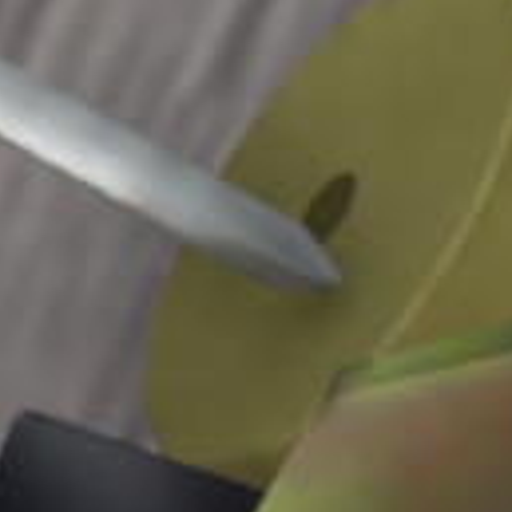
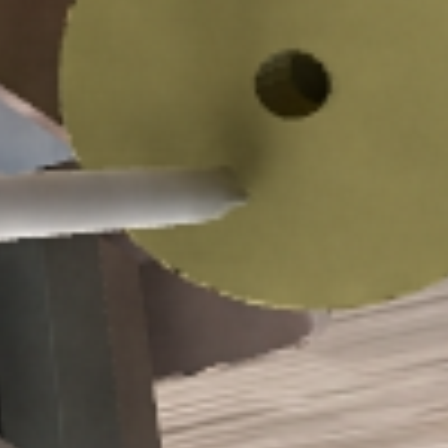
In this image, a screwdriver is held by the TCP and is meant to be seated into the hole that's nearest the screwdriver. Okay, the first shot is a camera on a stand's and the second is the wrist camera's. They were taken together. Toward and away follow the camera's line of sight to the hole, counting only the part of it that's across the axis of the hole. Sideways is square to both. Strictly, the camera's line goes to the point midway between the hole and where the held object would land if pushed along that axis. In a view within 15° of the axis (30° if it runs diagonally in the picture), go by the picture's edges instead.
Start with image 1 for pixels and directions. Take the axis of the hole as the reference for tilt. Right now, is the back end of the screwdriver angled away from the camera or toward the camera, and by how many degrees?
Away from the camera, 7 degrees

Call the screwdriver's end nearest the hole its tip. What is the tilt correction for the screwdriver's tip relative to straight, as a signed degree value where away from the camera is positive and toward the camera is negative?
+7°
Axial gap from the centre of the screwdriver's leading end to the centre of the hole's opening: 1 mm

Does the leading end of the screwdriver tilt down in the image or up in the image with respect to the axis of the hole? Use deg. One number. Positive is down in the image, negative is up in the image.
-4

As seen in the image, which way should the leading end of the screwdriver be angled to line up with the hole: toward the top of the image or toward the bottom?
bottom
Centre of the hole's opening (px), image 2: (292, 84)
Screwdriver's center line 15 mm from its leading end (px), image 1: (149, 181)
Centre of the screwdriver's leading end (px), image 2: (239, 191)
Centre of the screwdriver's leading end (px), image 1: (336, 284)
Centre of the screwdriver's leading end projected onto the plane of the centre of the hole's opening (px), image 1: (344, 290)

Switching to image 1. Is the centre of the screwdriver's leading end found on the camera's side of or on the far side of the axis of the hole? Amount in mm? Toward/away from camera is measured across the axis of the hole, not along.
10 mm to the camera's side

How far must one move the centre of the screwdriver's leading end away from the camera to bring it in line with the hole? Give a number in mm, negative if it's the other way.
10
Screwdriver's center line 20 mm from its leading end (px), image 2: (156, 197)
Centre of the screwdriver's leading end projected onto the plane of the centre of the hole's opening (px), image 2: (241, 190)
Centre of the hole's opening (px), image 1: (327, 210)
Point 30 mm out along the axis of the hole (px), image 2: (190, 125)
